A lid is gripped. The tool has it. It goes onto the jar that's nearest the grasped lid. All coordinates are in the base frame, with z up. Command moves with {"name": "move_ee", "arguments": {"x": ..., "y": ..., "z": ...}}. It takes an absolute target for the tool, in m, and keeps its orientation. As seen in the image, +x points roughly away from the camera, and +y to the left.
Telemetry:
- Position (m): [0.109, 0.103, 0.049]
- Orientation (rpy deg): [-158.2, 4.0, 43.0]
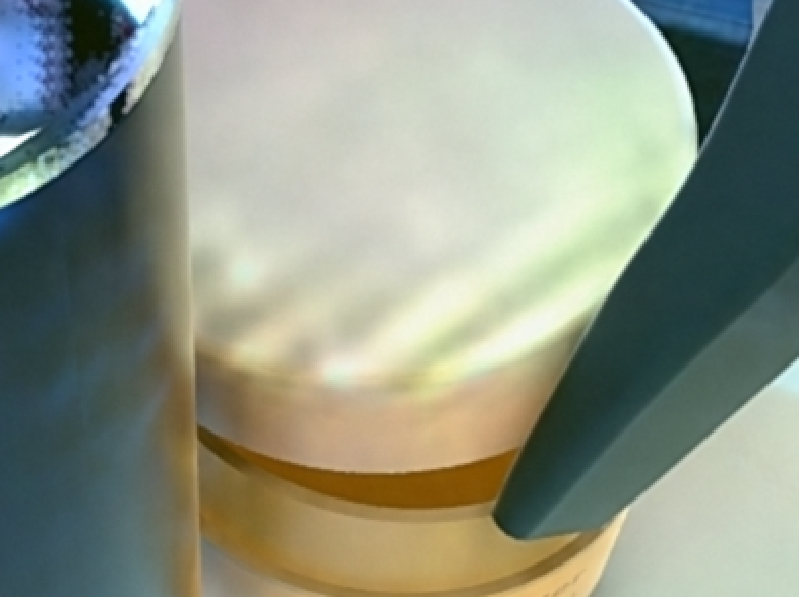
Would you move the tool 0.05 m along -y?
{"name": "move_ee", "arguments": {"x": 0.109, "y": 0.053, "z": 0.049}}
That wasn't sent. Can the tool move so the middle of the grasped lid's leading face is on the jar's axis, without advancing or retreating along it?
{"name": "move_ee", "arguments": {"x": 0.107, "y": 0.101, "z": 0.049}}
